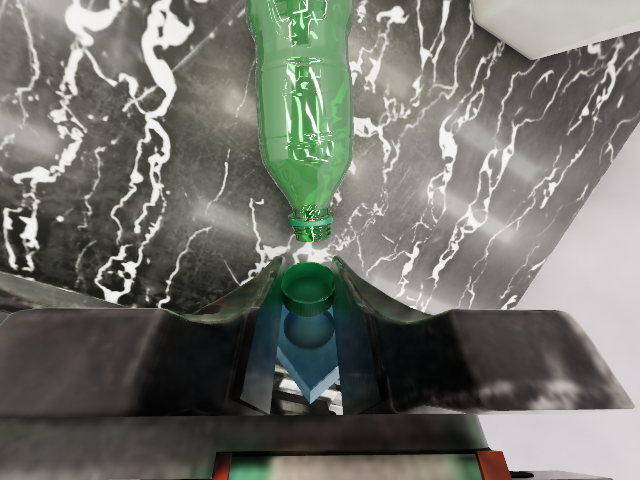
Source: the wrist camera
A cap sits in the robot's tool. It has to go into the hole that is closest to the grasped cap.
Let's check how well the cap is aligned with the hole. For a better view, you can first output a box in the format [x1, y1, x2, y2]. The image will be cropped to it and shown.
[220, 230, 380, 390]
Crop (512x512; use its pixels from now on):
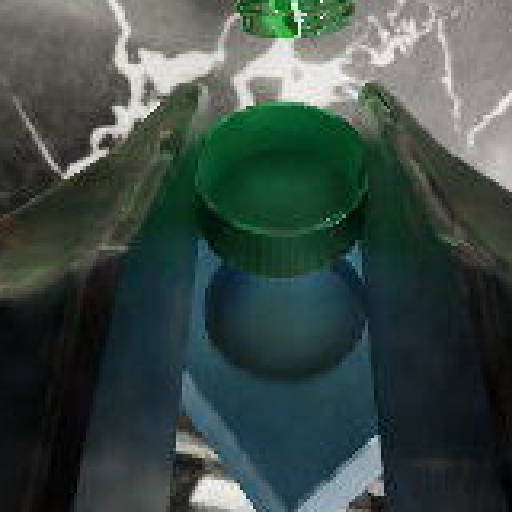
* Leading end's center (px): [282, 211]
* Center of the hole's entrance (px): [285, 302]
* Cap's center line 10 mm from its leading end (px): [282, 173]
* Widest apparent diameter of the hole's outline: 165 px
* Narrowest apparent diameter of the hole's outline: 143 px
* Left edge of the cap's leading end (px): [198, 211]
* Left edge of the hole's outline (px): [202, 304]
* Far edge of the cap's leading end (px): [282, 149]
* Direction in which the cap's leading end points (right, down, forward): [-0.04, 0.78, 0.63]
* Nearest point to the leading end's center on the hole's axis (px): [285, 188]
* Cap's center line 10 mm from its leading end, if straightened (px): [282, 172]
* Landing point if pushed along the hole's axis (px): [282, 325]

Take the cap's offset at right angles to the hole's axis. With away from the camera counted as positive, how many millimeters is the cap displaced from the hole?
-5.2 mm
